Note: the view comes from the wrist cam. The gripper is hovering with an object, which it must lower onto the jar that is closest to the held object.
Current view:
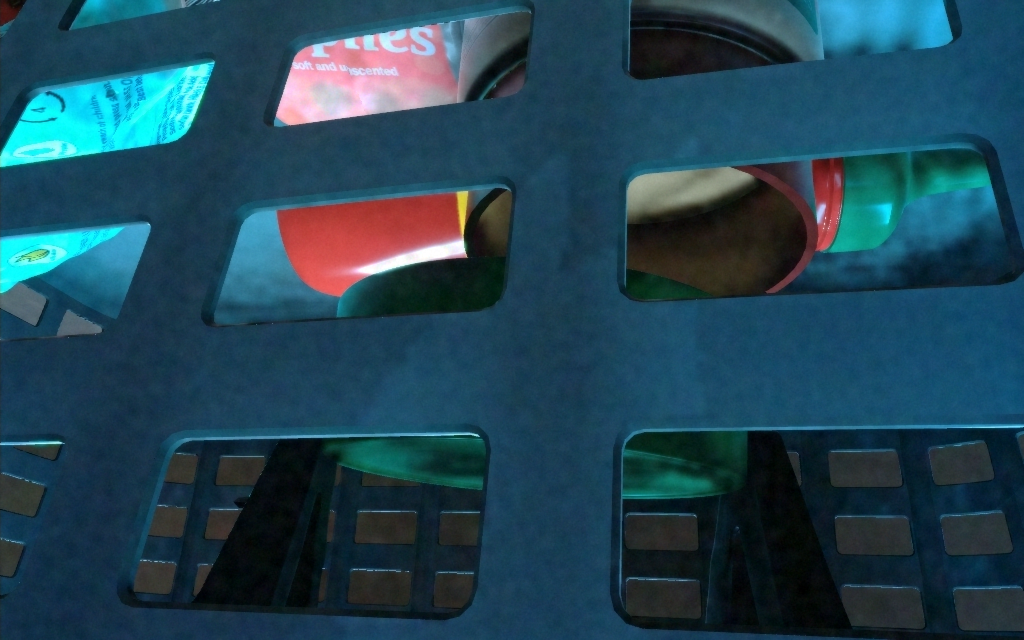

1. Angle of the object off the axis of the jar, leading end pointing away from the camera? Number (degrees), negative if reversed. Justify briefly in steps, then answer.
If it were straight, the object would be seen about 66° from end-on
It's seen about 73° from end-on
Its tail end leans 73 - 66 = 7° farther from the camera, so its leading end points closer to the camera
Answer: -7
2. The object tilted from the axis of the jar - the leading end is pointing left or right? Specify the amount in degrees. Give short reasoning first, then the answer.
Leading end at (540, 331)
10 mm back along its center line: (536, 389)
If it were straight, that would be at (537, 387)
The difference has a component of 1.2 px left
At about 6.07 px/mm, that's 1.2 / 6.07 = 0.2 mm
Its tail end leans asin(0.2 / 10) = 1° that way, so its leading end points right
Answer: 1° right
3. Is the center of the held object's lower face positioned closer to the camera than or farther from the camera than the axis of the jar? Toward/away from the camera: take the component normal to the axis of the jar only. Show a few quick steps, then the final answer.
Leading end at (540, 331), jar at (635, 253)
Gap along the axis ≈ 13.9 mm
Pushed straight on, it lands at (544, 259)
Its miss has a component of 8.2 px farther from the camera
Scale that way ≈ 2.83 px/mm
Offset = 8.2 / 2.83 = 2.9 mm
Answer: Farther
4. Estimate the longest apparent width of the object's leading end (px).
410
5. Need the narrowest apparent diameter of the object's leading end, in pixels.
121
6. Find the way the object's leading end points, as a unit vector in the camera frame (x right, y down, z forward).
[0.08, -0.95, 0.30]
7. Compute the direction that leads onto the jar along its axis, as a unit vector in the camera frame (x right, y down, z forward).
[0.07, -0.91, 0.42]
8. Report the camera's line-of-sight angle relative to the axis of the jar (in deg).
60
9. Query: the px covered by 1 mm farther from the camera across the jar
2.9
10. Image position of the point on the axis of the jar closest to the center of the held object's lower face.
(634, 327)
